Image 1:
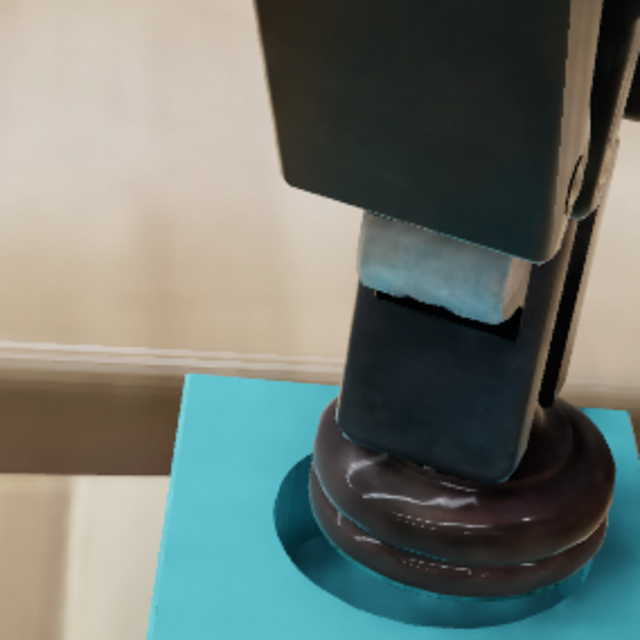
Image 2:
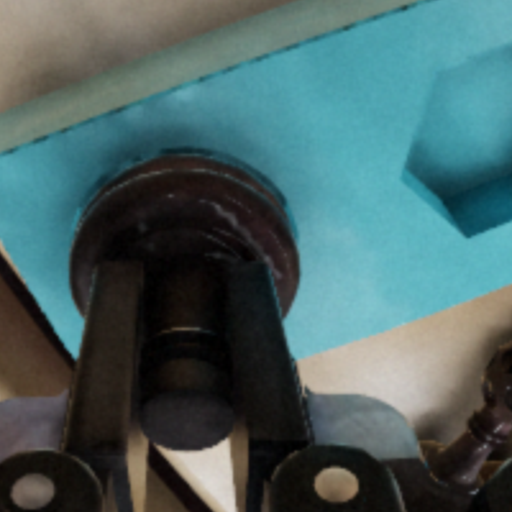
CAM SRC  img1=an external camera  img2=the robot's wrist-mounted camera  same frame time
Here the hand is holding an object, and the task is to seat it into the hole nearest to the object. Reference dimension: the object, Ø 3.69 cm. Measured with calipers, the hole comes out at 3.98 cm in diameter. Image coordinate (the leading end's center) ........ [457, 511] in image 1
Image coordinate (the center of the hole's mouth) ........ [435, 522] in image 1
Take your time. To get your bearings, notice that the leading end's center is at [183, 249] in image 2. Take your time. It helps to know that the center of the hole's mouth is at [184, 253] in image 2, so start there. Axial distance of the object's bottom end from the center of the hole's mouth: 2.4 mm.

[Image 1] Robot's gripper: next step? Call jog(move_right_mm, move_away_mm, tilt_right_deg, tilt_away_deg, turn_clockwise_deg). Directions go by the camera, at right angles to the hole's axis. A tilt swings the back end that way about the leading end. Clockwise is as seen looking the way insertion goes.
jog(-2.4, 0.5, 0, 0, 0)

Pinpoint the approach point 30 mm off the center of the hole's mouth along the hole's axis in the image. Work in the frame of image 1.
[470, 315]

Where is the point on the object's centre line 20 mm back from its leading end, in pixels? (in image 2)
[184, 327]

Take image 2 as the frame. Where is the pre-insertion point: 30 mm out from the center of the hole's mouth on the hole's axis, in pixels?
[186, 376]

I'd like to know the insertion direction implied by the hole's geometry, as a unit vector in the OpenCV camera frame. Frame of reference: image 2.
[-0.01, -0.43, 0.90]

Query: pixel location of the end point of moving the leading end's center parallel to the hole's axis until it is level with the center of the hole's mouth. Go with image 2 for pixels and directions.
[183, 241]

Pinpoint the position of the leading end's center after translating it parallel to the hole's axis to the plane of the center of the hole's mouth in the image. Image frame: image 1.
[454, 527]
